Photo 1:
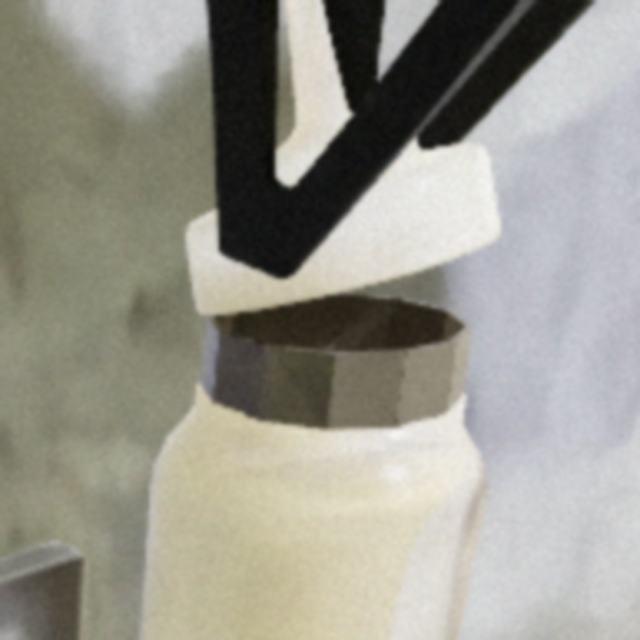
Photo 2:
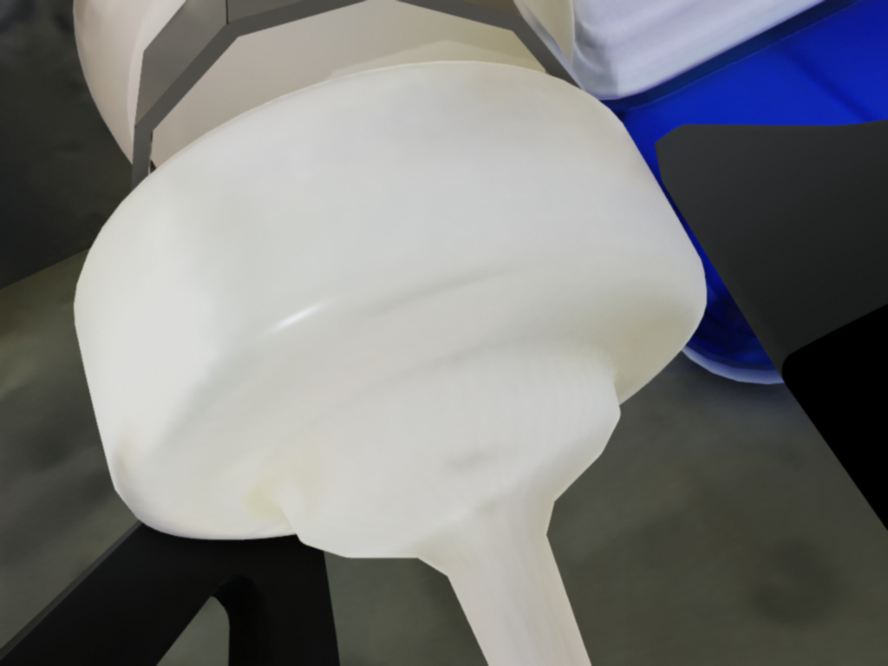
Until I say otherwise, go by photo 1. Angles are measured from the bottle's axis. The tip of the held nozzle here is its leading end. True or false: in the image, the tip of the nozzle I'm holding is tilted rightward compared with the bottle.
True
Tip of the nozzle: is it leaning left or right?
Right.
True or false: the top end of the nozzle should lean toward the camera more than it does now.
True
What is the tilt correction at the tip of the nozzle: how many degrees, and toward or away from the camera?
6° away from the camera
